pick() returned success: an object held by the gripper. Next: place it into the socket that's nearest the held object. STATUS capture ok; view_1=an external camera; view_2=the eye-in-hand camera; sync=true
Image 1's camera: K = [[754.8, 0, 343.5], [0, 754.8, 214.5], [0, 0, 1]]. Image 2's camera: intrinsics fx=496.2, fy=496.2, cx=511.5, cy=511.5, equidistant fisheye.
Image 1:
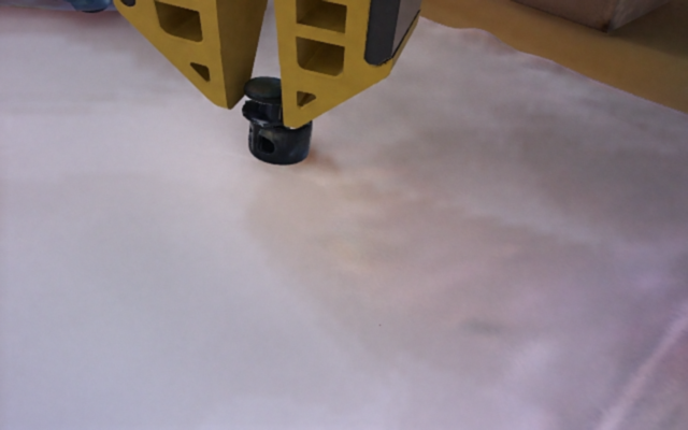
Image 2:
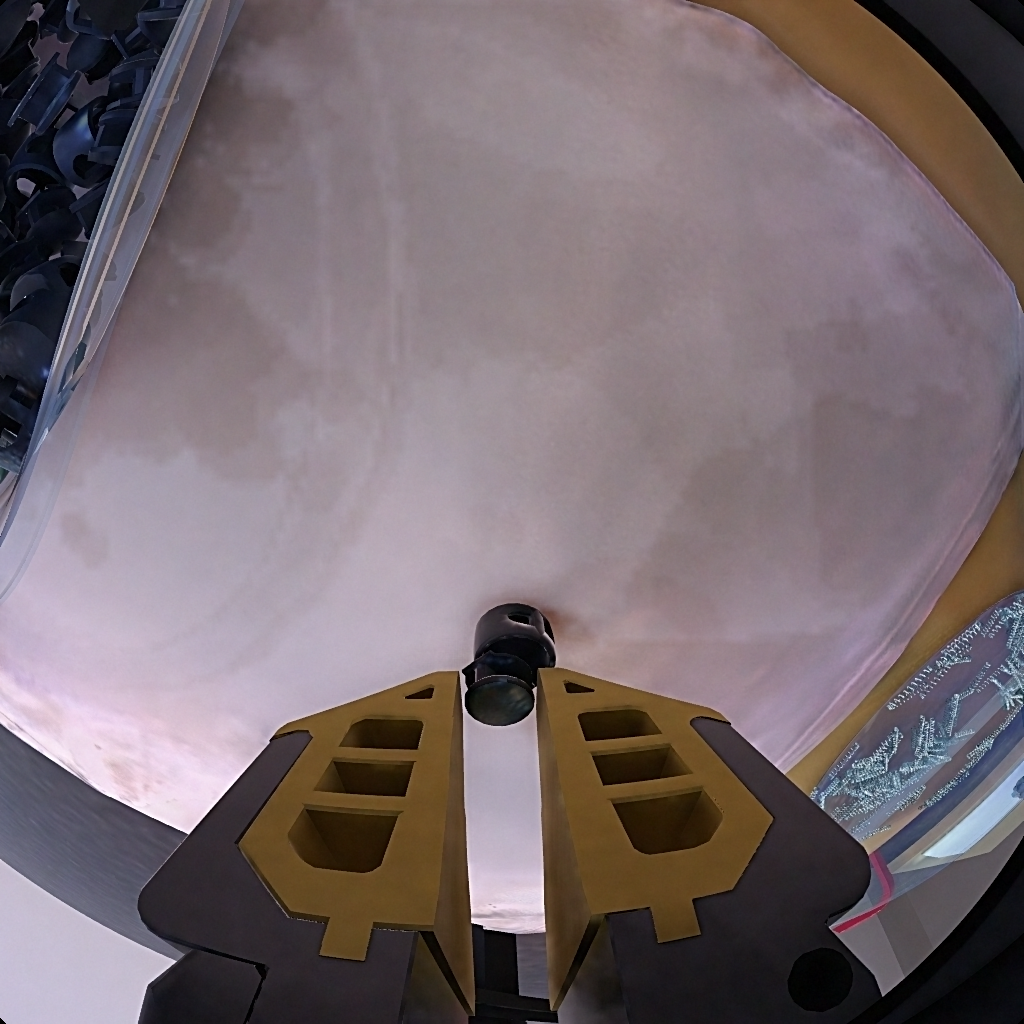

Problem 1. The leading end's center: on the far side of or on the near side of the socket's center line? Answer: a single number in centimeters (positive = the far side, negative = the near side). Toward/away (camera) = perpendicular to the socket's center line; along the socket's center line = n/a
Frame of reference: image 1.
-0.13
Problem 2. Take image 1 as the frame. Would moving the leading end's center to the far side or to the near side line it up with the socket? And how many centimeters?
0.13 cm to the far side
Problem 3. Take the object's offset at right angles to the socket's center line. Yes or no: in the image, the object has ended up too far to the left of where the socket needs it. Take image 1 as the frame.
Yes
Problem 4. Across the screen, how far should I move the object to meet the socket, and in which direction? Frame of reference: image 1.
3.8 mm to the right
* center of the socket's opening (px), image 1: [282, 116]
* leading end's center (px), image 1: [267, 114]
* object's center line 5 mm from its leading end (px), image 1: [268, 96]
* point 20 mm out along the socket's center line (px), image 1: [289, 43]
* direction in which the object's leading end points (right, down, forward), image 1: [-0.13, 0.81, 0.57]
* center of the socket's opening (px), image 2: [515, 664]
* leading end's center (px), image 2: [498, 677]
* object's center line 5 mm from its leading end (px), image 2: [499, 695]
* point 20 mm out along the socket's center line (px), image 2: [520, 742]
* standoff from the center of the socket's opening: 0.10 cm
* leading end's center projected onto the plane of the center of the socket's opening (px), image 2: [498, 673]
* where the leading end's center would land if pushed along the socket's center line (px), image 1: [267, 117]
